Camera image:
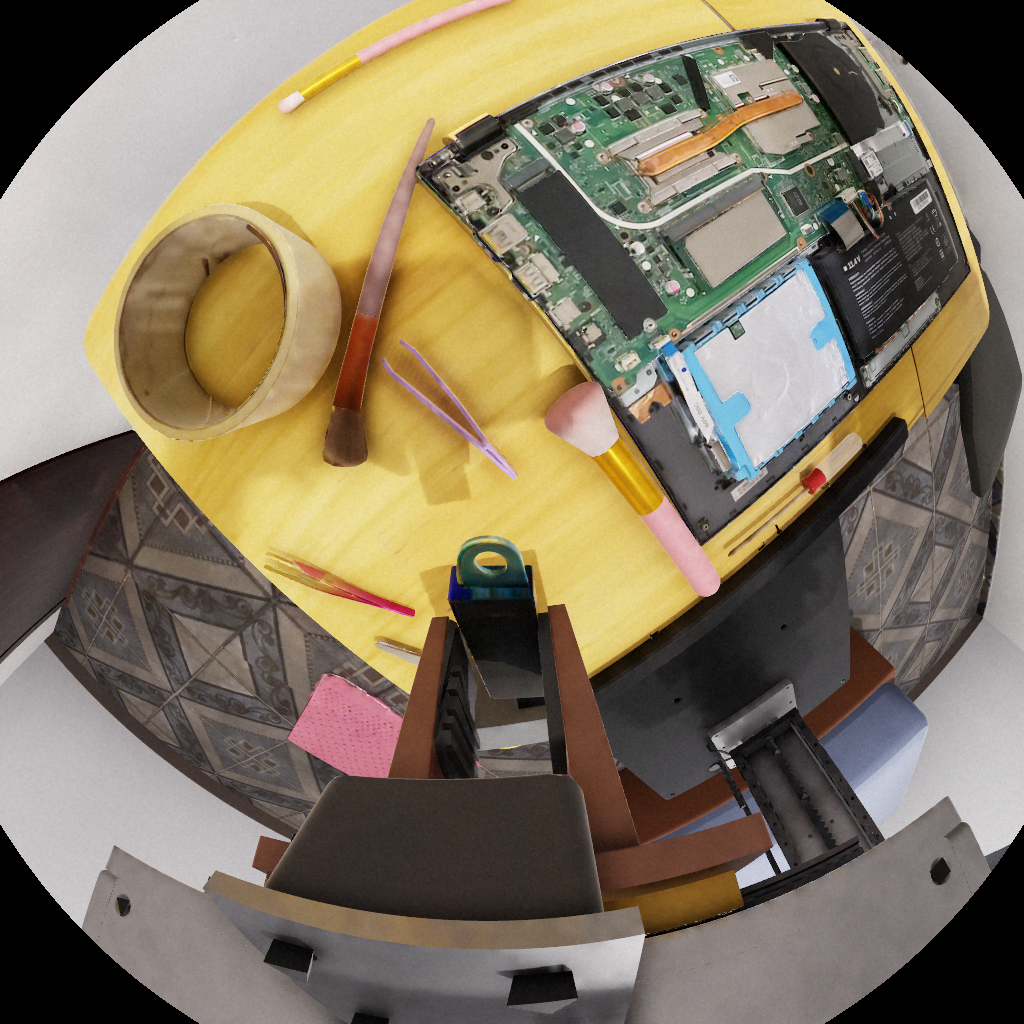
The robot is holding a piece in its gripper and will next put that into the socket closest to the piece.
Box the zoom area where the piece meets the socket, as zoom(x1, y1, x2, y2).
zoom(450, 560, 720, 830)
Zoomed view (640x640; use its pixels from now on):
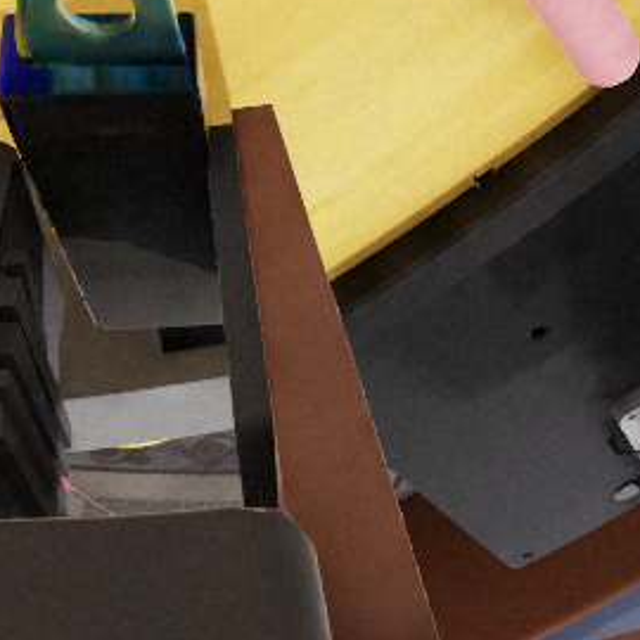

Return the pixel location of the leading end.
(163, 298)

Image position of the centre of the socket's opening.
(209, 318)

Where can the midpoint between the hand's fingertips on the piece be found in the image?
(129, 214)

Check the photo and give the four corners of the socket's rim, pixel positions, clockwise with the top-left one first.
(148, 300), (260, 281), (271, 334), (155, 354)

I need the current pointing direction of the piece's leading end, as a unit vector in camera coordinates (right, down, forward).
[0.11, 0.75, 0.65]

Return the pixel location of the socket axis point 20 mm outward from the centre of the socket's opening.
(200, 272)

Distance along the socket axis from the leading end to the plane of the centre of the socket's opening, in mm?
30.1 mm

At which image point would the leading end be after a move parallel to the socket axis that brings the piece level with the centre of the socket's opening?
(182, 363)

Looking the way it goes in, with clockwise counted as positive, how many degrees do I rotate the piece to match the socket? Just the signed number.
-7

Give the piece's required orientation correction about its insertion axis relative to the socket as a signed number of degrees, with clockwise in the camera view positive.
-7°

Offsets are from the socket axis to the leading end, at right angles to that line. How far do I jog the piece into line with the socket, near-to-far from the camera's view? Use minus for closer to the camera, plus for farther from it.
+6.9 mm

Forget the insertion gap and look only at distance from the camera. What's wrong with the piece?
Too close to the camera.

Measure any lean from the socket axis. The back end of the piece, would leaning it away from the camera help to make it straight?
No

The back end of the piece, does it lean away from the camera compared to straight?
Yes
